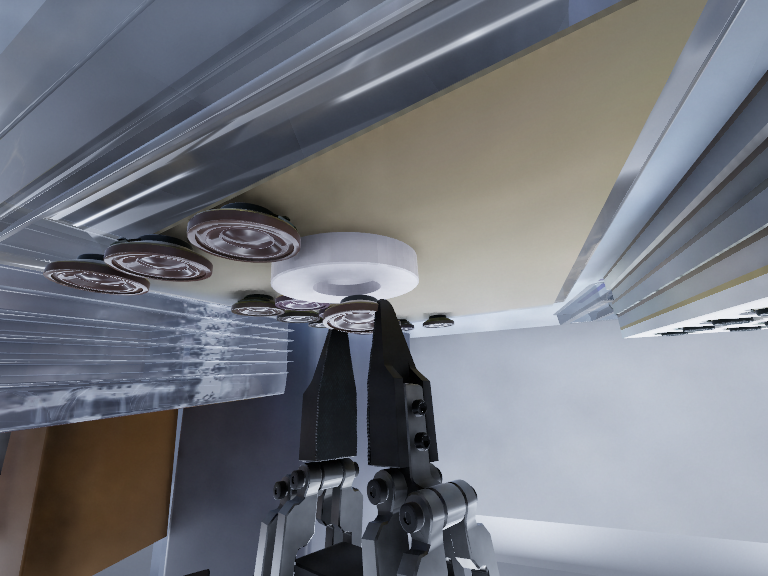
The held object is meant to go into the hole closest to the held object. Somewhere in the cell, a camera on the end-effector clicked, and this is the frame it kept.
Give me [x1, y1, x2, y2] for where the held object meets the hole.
[260, 220, 450, 410]
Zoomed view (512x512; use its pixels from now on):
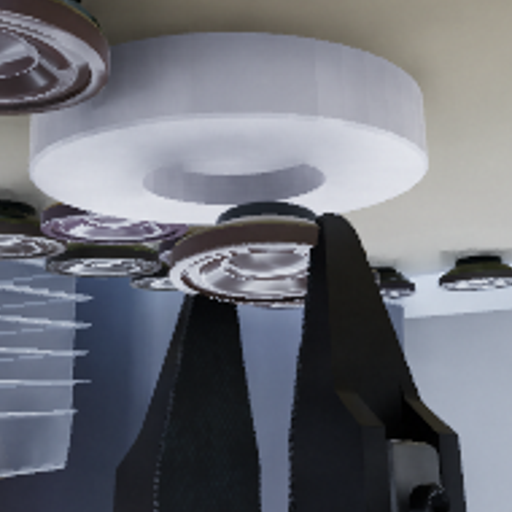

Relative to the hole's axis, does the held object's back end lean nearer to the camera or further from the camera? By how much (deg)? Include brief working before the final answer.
If it were straight, the held object would be seen about 77° from end-on
It's seen about 68° from end-on
Its back end leans 77 - 68 = 9° nearer to the camera, so its leading end points further from the camera
So: nearer, 9°

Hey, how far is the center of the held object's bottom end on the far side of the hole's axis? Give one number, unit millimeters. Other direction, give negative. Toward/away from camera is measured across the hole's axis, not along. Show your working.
Leading end at (268, 219), hole at (234, 183)
Gap along the axis ≈ 8.3 mm
Pushed straight in, it lands at (266, 173)
Its miss has a component of 8.9 px nearer to the camera
Scale that way ≈ 1.53 px/mm
Offset = 8.9 / 1.53 = 5.8 mm
So: -5.8
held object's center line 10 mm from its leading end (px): (268, 275)
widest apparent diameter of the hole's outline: 183 px
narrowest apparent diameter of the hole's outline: 49 px
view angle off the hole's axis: 75°
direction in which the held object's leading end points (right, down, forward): [-0.04, -0.91, 0.42]
